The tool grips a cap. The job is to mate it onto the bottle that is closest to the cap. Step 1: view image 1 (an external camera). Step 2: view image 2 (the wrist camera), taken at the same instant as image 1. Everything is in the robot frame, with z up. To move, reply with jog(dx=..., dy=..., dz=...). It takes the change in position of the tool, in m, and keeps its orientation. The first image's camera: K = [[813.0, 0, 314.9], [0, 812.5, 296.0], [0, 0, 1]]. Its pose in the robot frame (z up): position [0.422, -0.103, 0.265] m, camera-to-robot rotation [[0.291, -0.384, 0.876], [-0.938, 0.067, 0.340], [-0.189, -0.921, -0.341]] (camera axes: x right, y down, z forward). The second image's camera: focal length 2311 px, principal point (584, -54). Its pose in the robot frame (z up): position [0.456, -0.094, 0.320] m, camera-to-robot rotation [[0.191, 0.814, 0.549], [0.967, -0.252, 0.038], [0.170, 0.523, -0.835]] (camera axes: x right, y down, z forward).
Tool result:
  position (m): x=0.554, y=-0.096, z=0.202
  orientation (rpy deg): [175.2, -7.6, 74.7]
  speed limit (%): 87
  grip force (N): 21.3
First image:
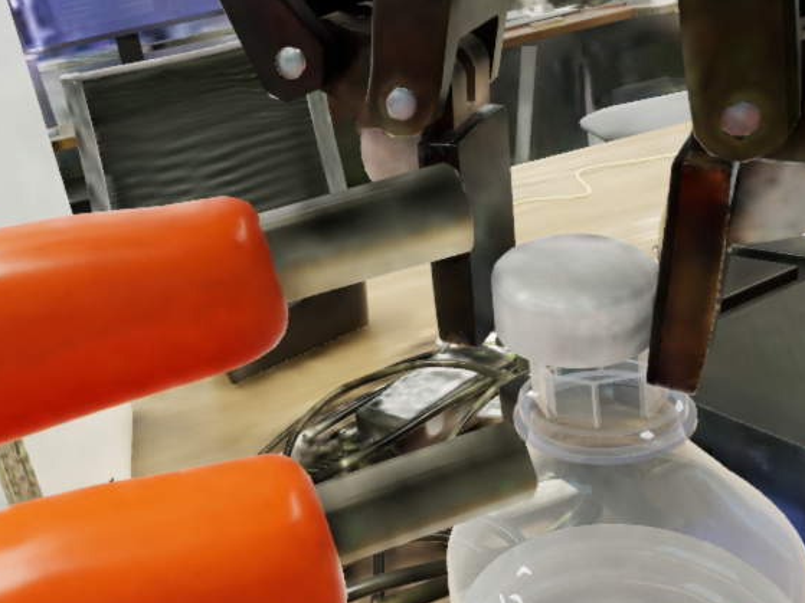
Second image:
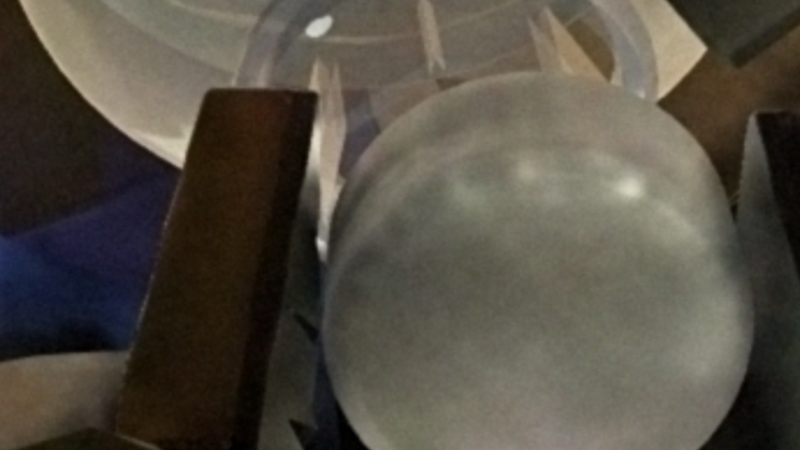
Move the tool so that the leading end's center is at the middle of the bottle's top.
jog(dx=-0.003, dy=-0.003, dz=-0.005)
